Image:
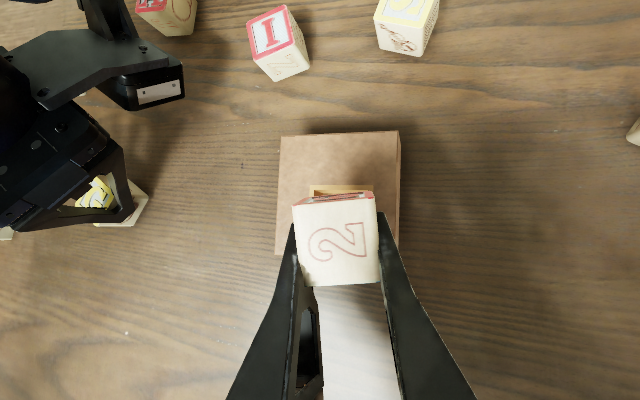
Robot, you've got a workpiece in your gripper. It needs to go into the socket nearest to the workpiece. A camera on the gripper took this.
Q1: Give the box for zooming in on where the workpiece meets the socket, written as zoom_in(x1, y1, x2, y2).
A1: zoom_in(290, 140, 460, 310)
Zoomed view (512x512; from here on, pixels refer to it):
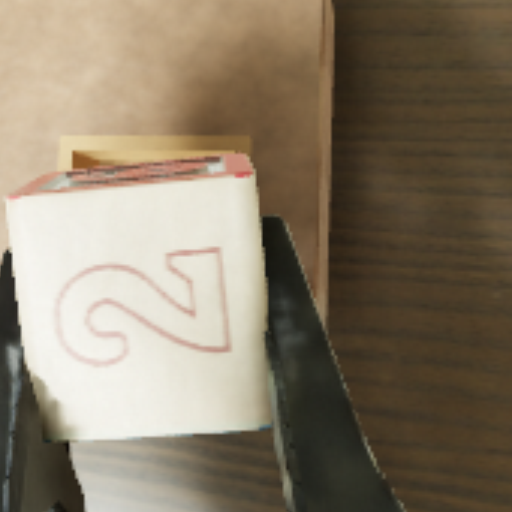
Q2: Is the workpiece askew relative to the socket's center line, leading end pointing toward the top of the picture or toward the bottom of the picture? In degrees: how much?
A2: 11° up
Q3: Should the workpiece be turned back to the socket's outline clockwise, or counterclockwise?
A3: clockwise
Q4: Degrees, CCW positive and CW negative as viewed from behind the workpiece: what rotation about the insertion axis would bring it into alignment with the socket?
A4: -7°
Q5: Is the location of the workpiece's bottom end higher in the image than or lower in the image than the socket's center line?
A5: lower
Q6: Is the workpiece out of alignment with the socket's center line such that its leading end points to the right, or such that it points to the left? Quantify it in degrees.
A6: 10° left
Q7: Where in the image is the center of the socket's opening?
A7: (148, 235)
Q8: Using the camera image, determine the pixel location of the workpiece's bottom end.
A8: (154, 262)
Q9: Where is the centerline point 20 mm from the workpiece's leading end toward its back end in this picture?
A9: (145, 293)
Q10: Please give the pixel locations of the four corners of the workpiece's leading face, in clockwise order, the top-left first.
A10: (47, 172), (242, 151), (262, 354), (70, 368)
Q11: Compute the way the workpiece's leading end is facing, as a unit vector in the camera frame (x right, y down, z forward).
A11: [0.13, -0.11, 0.99]
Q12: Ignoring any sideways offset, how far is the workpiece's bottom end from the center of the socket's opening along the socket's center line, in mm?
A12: Can't tell exactly from nearly end-on: roughly 29 to 47 mm. A look from the side would settle it.
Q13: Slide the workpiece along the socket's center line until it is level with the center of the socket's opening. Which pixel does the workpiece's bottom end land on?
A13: (196, 263)
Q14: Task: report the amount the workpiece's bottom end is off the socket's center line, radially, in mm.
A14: 10
